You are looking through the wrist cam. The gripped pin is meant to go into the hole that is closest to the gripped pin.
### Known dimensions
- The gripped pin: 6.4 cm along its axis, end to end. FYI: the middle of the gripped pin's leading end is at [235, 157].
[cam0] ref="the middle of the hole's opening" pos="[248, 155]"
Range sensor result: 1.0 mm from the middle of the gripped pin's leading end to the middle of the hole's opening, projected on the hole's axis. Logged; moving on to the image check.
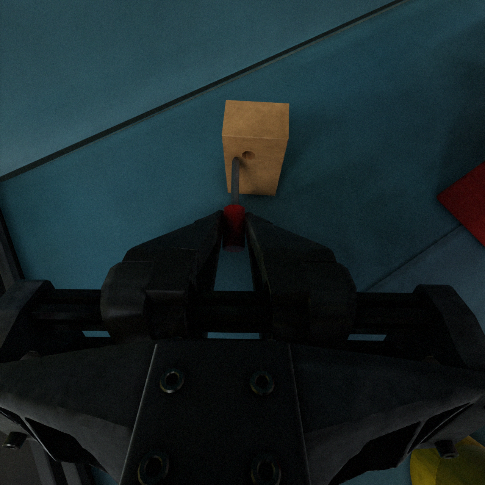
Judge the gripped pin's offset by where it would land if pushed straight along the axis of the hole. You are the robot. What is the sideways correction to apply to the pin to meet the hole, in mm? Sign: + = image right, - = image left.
+8.2 mm

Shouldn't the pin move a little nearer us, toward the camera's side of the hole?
Yes

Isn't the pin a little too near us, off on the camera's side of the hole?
No

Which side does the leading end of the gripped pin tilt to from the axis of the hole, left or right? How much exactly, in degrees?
left, 3°

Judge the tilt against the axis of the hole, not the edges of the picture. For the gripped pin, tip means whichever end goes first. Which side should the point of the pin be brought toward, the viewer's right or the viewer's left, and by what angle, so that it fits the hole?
The viewer's right, 3°

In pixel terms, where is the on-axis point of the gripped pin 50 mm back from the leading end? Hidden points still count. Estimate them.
[234, 227]

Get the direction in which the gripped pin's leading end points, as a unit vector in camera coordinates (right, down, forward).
[0.01, -0.94, 0.33]

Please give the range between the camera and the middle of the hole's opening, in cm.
18.5 cm

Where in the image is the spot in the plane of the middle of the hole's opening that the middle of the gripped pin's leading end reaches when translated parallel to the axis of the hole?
[235, 156]

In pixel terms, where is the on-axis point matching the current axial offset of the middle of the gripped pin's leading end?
[248, 156]

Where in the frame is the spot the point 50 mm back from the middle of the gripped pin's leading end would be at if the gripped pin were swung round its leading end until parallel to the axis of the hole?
[229, 226]
